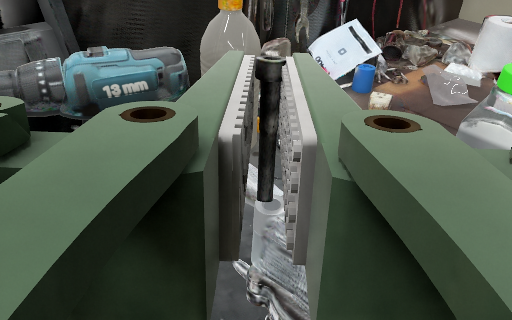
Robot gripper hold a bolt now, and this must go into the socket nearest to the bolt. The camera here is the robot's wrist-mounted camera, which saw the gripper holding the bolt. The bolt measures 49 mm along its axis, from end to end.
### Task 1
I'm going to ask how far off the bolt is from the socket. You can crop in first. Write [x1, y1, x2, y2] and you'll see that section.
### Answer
[200, 120, 330, 250]
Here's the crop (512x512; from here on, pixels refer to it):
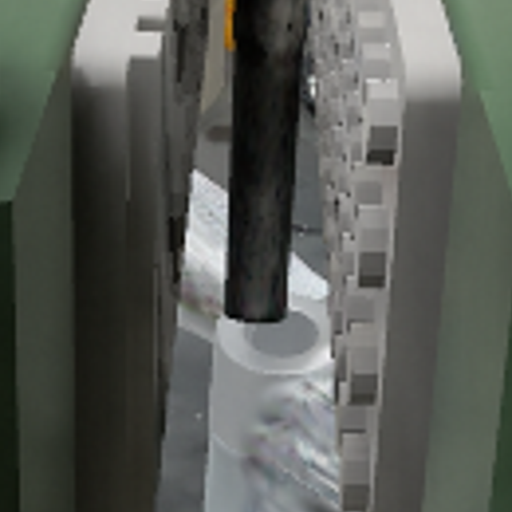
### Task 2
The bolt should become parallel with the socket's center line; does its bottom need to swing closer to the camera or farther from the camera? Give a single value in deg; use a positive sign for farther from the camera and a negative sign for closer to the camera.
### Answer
+4
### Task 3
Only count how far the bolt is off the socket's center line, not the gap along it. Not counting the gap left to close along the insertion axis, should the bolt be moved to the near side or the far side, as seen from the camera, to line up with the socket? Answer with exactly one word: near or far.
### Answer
far
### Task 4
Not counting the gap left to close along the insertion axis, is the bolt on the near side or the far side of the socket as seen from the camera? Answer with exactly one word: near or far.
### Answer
near
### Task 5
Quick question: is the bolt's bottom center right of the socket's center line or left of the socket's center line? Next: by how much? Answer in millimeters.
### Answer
2.4 mm left
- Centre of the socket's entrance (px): (281, 330)
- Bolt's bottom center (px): (254, 317)
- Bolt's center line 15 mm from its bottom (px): (262, 168)
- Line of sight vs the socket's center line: 50 deg
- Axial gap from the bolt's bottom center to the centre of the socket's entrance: 3.6 mm
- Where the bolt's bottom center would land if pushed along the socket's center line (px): (252, 349)
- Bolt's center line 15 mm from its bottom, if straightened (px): (264, 175)
